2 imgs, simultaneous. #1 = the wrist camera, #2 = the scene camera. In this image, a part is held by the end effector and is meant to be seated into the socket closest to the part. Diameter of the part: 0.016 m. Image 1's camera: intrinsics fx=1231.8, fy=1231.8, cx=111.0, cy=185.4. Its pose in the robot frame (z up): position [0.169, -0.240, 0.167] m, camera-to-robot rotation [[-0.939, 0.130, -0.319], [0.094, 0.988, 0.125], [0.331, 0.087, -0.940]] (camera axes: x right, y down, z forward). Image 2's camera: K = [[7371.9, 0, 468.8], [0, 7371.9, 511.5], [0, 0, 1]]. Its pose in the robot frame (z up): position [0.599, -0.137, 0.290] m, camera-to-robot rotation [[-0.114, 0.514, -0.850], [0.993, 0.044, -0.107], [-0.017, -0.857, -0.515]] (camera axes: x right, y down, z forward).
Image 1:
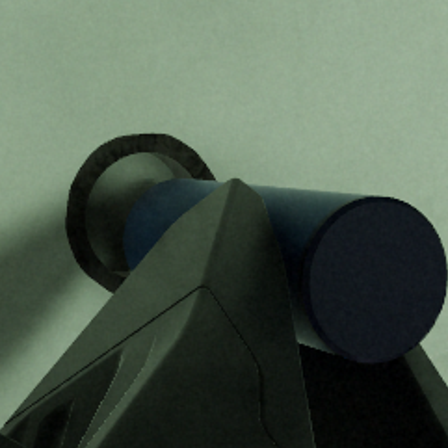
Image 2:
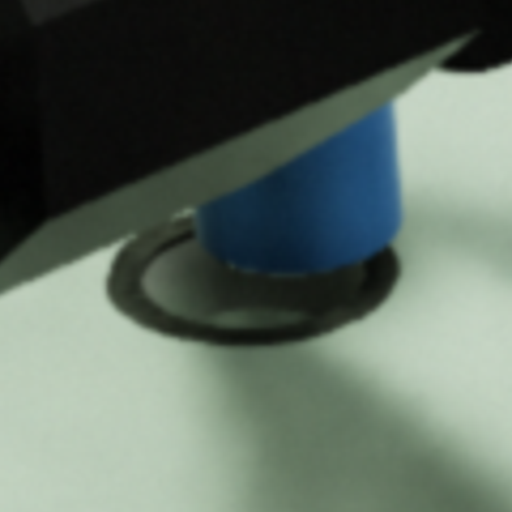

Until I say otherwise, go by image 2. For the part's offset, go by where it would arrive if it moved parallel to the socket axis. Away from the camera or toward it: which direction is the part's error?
Away from the camera.
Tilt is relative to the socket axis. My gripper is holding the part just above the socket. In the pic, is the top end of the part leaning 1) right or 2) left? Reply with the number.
2
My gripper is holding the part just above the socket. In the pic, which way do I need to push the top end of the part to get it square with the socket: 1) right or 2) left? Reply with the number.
1
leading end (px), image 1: x=178, y=238
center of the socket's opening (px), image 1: x=146, y=216
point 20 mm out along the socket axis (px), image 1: x=207, y=235
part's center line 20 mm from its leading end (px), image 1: x=244, y=252
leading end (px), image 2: x=299, y=229
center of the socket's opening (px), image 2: x=253, y=273
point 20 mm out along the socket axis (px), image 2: x=244, y=40
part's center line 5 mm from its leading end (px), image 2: x=295, y=171
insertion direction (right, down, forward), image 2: [0.02, 0.86, 0.52]
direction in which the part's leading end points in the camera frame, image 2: [0.06, 0.86, 0.50]
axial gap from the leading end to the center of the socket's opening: 2.1 mm
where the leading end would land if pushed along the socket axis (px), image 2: x=300, y=252
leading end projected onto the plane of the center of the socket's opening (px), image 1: x=172, y=236
